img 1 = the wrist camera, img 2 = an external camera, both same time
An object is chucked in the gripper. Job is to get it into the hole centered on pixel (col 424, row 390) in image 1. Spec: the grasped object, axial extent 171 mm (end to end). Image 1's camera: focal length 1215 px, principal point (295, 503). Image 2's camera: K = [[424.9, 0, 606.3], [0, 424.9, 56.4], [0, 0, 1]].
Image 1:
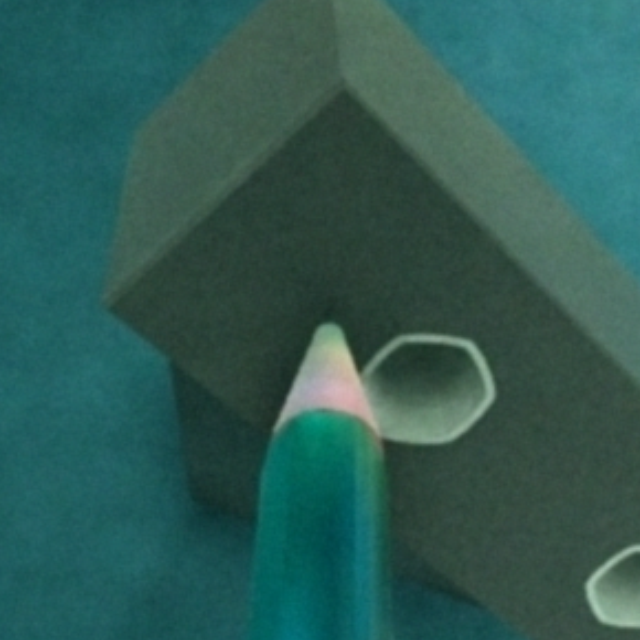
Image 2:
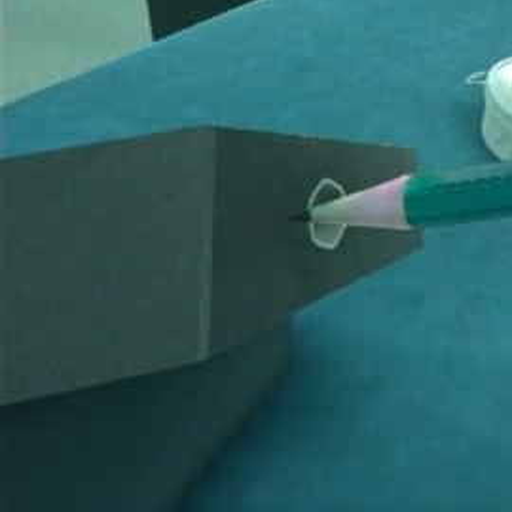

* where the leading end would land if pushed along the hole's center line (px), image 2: (281, 219)
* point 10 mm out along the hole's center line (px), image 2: (396, 200)
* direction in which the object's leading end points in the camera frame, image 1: [0.04, -0.68, 0.74]
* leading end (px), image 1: (329, 309)
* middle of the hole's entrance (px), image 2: (329, 213)

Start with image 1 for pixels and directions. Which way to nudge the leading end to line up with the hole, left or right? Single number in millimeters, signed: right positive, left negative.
6.1

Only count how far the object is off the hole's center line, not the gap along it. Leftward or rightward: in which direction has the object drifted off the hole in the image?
Leftward
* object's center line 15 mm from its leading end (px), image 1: (325, 448)
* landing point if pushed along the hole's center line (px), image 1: (329, 301)

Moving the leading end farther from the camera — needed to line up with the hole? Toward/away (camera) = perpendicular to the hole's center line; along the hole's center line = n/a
yes

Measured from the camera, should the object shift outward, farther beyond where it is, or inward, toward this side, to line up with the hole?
Outward
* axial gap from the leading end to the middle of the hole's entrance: 1.2 mm
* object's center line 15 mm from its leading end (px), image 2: (410, 201)
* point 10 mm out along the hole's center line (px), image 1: (439, 476)

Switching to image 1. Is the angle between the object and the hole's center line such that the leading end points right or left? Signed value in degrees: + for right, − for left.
3
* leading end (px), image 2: (290, 217)
